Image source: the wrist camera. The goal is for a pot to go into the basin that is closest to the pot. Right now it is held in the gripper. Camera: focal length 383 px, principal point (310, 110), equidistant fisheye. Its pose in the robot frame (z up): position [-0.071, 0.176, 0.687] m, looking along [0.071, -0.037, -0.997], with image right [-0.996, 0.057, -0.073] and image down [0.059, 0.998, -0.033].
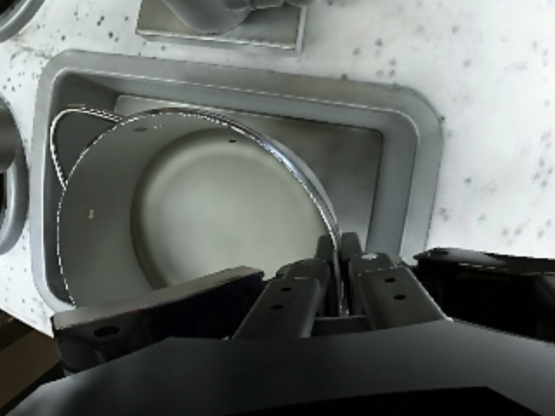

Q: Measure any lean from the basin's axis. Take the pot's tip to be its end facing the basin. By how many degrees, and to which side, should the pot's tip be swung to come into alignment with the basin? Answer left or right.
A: 3 degrees, left
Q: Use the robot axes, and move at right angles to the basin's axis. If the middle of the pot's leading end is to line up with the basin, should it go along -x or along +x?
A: +x
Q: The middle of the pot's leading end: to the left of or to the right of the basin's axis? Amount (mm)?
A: 22.7 mm right
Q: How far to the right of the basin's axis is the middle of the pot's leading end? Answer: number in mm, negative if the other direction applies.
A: 22.7
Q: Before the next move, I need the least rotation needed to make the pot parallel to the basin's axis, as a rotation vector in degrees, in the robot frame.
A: [-1, -3, 0]
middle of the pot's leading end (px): (228, 236)
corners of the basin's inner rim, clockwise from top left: (54, 67), (420, 115), (369, 378), (46, 292)
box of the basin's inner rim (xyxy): [46, 67, 420, 378]
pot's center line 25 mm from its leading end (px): (211, 250)
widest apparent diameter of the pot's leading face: 191 px
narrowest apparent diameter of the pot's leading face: 171 px
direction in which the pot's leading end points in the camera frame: [0.13, 0.04, 0.99]
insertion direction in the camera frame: [0.07, 0.03, 1.00]
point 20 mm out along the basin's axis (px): (178, 239)
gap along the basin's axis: 4.9 mm
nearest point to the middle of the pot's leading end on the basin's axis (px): (189, 231)
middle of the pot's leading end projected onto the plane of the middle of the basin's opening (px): (231, 233)
